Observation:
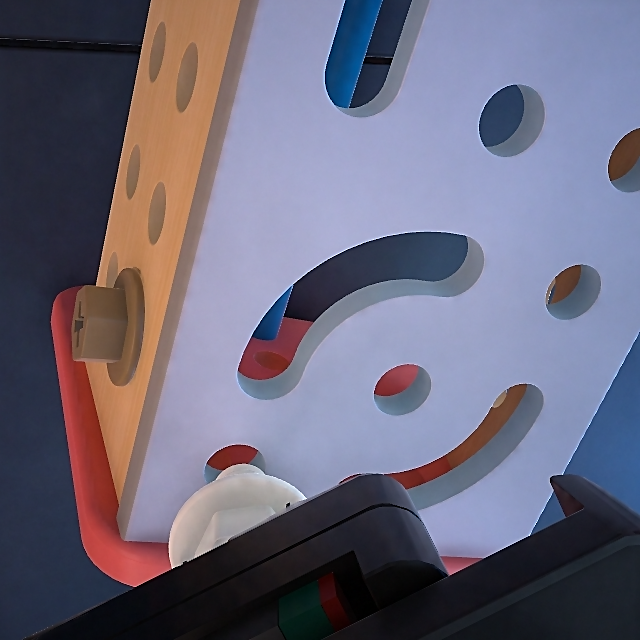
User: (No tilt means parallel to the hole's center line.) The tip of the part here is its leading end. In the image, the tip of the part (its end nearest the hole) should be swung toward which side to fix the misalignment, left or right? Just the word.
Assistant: left

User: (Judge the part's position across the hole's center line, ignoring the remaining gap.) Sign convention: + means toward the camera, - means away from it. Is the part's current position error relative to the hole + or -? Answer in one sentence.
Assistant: The error is -.

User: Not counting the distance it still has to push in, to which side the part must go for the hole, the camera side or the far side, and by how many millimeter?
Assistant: To the camera side, 3.7 mm.

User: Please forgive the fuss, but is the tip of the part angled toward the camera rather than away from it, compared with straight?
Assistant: No

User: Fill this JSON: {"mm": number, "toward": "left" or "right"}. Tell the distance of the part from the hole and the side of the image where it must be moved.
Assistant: {"mm": 0.7, "toward": "left"}
